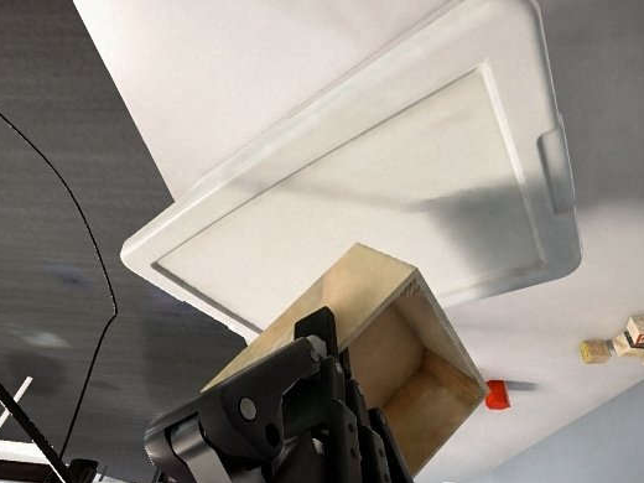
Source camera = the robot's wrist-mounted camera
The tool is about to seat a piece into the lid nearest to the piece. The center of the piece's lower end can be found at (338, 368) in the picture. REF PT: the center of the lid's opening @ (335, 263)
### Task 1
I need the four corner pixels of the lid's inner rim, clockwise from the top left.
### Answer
(145, 260), (488, 58), (548, 266), (274, 344)
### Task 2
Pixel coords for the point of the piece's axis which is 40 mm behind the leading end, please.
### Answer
(367, 400)
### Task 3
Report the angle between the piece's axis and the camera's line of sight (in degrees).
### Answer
43°
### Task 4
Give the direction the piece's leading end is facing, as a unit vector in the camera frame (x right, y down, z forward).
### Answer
[-0.48, -0.34, 0.81]
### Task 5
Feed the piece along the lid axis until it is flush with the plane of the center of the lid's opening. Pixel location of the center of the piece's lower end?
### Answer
(347, 282)
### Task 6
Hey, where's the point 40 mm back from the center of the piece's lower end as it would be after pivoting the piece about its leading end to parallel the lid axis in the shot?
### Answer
(332, 424)
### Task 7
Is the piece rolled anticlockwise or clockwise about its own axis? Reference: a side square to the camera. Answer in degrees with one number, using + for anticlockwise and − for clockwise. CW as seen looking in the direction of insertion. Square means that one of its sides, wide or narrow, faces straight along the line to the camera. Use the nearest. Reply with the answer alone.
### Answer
3
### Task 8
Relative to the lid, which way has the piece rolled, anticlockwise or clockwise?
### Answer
Clockwise
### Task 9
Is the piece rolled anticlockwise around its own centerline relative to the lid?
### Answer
No
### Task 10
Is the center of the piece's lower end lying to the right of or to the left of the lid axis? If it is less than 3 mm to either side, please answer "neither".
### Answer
Right
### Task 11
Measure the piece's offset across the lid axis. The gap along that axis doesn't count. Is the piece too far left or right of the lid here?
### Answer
right
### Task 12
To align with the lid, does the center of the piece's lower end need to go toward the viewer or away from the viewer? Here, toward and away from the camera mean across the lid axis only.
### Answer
Toward
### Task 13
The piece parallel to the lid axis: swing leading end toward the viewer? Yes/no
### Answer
Yes
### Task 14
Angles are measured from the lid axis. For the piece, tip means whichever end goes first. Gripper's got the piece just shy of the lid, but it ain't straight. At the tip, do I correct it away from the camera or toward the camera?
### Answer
Toward
